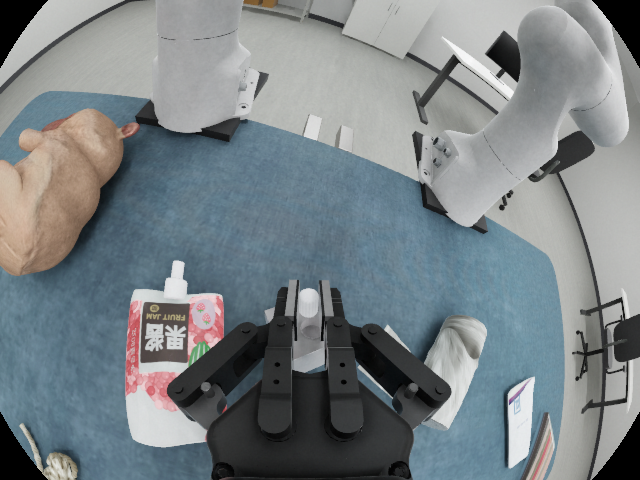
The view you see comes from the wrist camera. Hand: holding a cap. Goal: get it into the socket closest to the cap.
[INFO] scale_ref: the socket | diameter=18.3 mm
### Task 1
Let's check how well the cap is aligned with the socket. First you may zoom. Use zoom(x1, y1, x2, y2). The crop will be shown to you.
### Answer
zoom(260, 270, 360, 370)
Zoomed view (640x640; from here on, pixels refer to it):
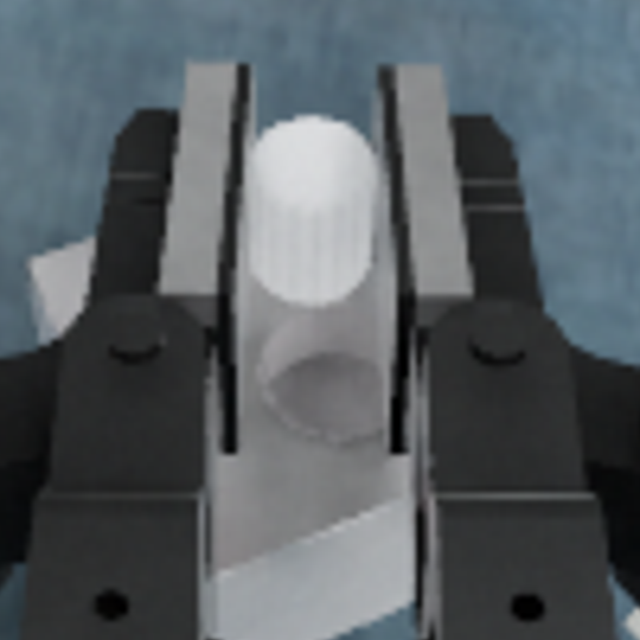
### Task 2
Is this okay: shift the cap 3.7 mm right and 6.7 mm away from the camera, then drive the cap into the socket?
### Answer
Not yet. That move goes the wrong way. Swing the cap's back end 5 deg towards the camera, pivoting on its leading end. Shift the cap 3.7 mm right and 6.7 mm towards the camera. Then guide it straight in.
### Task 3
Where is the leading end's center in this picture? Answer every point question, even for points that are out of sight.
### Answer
(309, 263)
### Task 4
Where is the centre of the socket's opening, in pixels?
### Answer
(336, 371)
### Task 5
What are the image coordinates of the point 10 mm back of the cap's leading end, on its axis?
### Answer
(311, 207)
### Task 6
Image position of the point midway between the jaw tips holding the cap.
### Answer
(314, 171)
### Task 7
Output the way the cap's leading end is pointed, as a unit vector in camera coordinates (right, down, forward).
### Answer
[-0.05, 0.82, 0.57]
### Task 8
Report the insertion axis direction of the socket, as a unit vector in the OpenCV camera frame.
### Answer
[-0.05, 0.77, 0.64]
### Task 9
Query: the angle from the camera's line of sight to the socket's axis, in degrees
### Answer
30 deg
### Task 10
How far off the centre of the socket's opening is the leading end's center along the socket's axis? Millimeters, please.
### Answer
13.0 mm
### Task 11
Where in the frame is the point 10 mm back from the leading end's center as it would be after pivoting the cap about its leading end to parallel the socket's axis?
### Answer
(311, 212)
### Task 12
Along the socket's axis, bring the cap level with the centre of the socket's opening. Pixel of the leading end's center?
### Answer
(307, 322)
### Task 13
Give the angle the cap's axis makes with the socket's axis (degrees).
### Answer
5 deg
